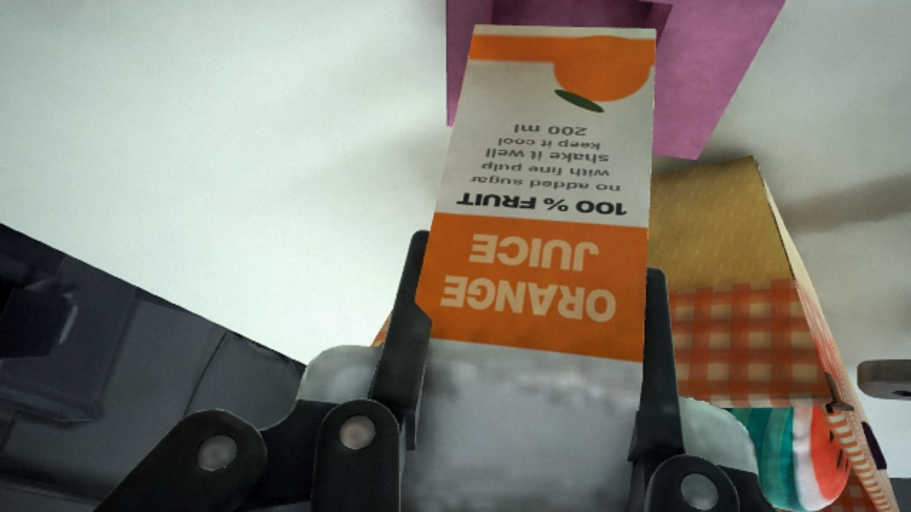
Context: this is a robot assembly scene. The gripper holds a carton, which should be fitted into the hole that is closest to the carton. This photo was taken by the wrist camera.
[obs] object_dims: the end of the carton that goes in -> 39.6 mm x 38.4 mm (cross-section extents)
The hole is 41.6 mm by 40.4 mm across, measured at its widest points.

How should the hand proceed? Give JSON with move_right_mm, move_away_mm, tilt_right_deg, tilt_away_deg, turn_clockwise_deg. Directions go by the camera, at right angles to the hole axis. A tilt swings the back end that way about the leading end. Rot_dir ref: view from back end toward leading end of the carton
{"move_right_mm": 0.0, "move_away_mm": 0.2, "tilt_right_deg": 0, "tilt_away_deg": 0, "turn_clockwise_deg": 7}
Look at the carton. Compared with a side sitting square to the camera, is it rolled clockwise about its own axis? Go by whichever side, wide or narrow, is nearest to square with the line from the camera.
No
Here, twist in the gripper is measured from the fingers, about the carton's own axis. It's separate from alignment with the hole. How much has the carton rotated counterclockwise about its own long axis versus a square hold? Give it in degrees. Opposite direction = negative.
9
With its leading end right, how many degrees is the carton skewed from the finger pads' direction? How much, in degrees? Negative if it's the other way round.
1
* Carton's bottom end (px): (560, 90)
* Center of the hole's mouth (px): (564, 62)
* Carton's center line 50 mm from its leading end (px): (537, 278)
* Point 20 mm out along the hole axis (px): (556, 127)
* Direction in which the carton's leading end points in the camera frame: [0.17, -0.88, 0.45]
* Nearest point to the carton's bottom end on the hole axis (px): (560, 91)
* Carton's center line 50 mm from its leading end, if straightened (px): (537, 278)
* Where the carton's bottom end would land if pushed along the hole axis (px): (564, 62)
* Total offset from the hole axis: 0.2 mm
